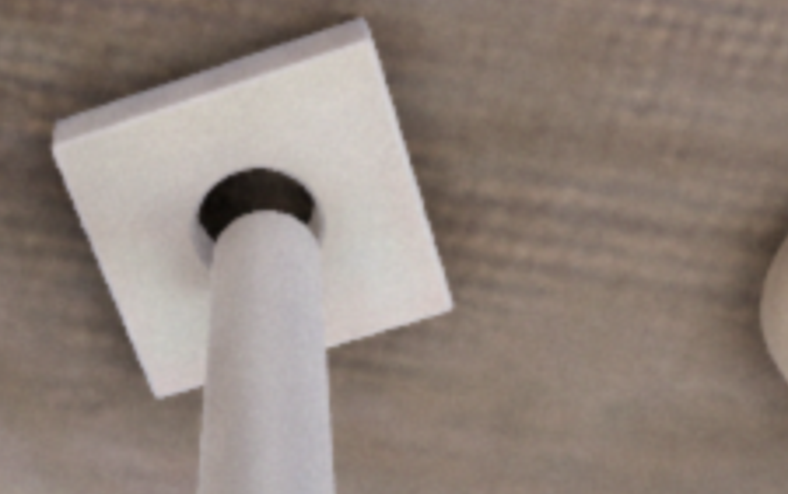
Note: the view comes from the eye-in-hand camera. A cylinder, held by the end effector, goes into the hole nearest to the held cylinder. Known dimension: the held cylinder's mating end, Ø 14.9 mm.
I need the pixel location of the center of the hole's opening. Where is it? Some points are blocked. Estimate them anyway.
(257, 227)

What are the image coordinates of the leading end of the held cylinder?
(266, 258)

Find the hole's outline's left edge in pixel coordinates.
(195, 234)

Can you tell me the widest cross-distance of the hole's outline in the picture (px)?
124 px

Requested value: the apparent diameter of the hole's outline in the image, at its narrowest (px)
112 px

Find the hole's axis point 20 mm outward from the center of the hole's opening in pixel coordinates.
(265, 294)

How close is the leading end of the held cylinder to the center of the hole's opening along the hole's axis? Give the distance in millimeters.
3.4 mm

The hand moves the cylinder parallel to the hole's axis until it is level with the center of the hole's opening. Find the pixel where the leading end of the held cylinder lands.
(264, 248)

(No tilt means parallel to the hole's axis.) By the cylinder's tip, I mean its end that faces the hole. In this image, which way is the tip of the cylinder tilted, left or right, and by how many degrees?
Right, 2 degrees

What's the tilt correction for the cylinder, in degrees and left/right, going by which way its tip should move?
2° left

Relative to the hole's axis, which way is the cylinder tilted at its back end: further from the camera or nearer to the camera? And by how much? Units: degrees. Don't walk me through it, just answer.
0°

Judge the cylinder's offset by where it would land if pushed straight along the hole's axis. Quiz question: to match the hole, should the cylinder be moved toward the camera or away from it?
Toward it

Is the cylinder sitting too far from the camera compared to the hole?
Yes
